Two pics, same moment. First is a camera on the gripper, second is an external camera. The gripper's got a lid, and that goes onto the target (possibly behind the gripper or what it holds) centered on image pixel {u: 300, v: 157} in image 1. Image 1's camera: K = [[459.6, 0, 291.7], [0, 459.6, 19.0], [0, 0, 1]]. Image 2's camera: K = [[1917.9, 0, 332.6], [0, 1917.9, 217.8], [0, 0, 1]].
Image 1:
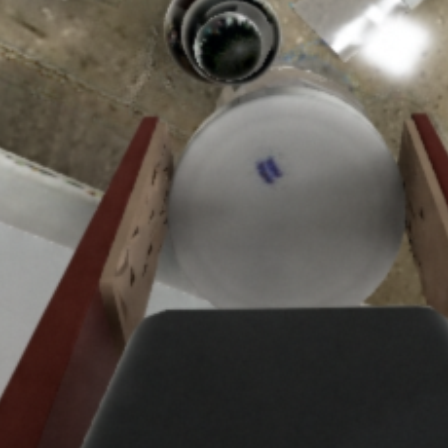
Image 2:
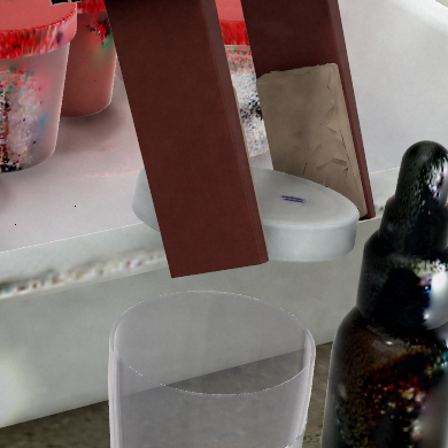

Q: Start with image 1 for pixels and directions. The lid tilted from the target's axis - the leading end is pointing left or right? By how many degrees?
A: Right, 13 degrees
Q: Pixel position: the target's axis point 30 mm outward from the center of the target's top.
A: (334, 197)
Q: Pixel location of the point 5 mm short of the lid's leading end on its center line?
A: (286, 206)
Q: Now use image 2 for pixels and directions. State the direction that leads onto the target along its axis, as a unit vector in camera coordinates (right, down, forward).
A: [-0.10, 0.89, 0.45]
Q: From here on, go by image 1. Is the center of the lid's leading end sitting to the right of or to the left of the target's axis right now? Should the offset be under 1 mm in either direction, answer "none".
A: Left
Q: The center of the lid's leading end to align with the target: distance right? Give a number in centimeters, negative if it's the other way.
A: 1.1
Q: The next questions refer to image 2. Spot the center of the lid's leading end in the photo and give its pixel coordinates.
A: (243, 225)
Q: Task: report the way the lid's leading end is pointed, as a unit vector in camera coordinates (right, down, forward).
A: [-0.19, 0.95, 0.25]
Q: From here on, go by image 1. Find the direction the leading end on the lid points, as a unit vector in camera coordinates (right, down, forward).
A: [-0.02, -0.04, 1.00]
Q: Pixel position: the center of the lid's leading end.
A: (286, 197)
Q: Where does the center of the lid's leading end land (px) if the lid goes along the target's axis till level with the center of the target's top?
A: (265, 160)
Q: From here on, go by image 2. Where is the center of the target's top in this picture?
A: (213, 340)
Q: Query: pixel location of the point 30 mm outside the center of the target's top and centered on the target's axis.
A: (222, 230)
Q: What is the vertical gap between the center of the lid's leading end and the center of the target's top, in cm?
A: 2.7 cm
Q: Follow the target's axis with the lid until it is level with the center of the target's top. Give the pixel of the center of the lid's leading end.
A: (234, 321)
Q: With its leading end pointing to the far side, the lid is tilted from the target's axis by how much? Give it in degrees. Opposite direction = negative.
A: -12
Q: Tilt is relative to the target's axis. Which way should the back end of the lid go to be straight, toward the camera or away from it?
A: Toward the camera, by 12°.
